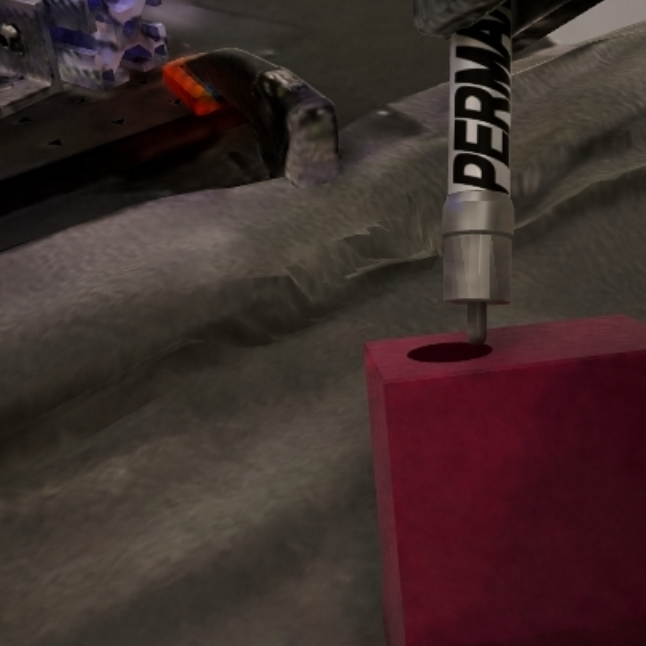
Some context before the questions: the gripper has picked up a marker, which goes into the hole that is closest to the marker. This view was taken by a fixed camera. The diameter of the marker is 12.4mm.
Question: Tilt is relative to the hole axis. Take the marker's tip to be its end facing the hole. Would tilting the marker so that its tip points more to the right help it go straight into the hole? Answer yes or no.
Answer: yes

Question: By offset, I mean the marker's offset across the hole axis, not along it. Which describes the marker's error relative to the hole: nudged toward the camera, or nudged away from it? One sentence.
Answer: It's nudged away from the camera.

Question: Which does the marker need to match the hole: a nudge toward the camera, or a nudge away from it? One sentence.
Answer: It needs a nudge toward the camera.

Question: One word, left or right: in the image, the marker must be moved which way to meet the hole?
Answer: left

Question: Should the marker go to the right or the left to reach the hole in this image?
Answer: The left

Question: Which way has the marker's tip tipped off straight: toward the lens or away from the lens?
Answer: Toward the lens, by 16°.
